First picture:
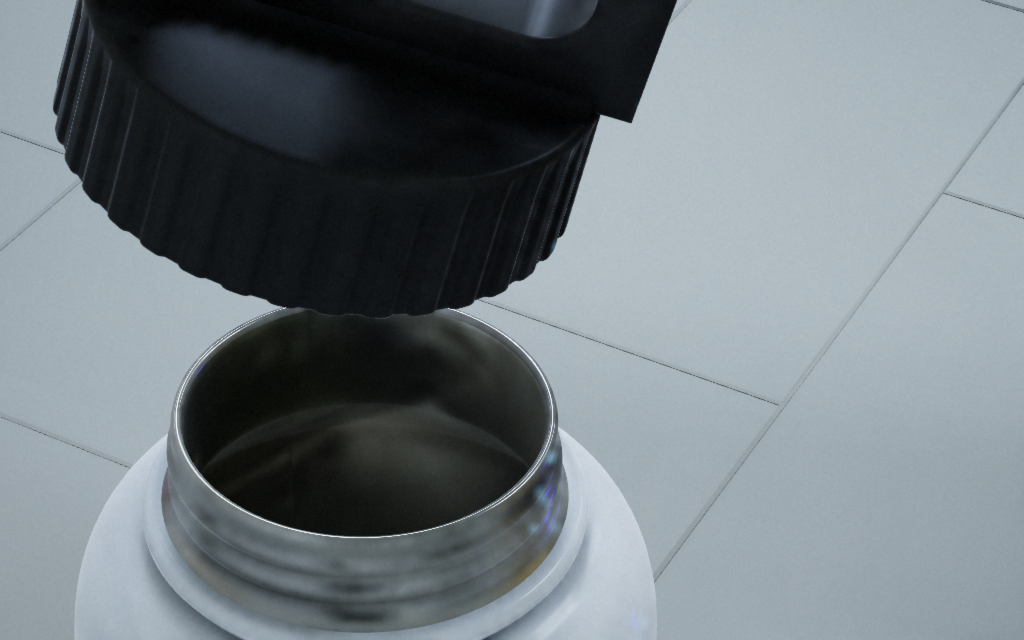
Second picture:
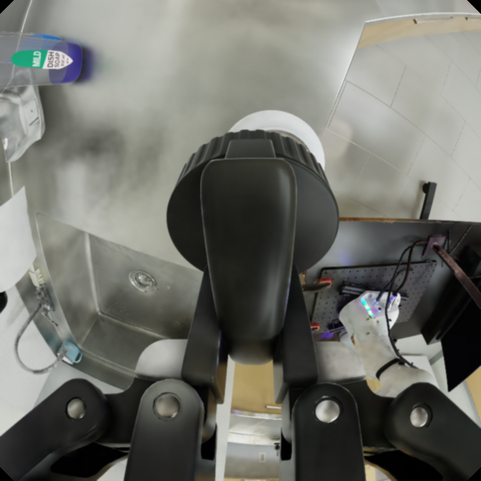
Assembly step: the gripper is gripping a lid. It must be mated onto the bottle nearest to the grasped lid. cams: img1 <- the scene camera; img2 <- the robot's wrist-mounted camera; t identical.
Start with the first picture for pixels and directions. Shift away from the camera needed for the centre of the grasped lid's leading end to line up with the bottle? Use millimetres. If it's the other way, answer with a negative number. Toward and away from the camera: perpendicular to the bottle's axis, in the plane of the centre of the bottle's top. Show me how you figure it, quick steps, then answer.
The first picture: leading end at (315, 146), bottle at (365, 410)
The second picture: leading end at (252, 202), bottle at (275, 175)
Let g be the gap along the axis, d the offset away from the first picture's camera, and s the offset to the right in the first picture
s ≈ -6.3 mm
In the first picture it looks 34.7 mm out along the axis: 0.77 g + 0.64 d + 0.01 s = 34.7
In the second picture it looks -13.3 mm across the axis (right is positive): 1.0 d - 0.09 s = -13.3
Solving: g = 56.7 mm, d = -13.9 mm
So: 13.9
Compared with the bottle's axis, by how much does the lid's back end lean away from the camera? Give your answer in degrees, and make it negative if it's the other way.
-2
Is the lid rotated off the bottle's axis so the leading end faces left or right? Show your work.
Leading end at (315, 146)
20 mm back along its center line: (347, 22)
If it were straight, that would be at (312, 16)
The difference has a component of 34.8 px right
At about 7.9 px/mm, that's 34.8 / 7.9 = 4.4 mm
Its back end leans asin(4.4 / 20) = 13° that way, so its leading end points left
So: left
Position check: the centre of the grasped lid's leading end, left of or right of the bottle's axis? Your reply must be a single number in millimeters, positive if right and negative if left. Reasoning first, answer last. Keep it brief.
Leading end at (315, 146), bottle at (365, 410)
Gap along the axis ≈ 56.9 mm
Pushed straight on, it lands at (322, 473)
Its miss has a component of 43.3 px left
Scale that way ≈ 6.89 px/mm
Offset = 43.3 / 6.89 = 6.3 mm
So: -6.3
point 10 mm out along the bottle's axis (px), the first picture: (364, 357)
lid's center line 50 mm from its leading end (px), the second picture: (251, 300)
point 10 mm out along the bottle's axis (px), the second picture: (277, 179)
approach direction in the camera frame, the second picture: [0.07, -0.53, 0.85]
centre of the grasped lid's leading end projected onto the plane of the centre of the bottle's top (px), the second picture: (254, 170)
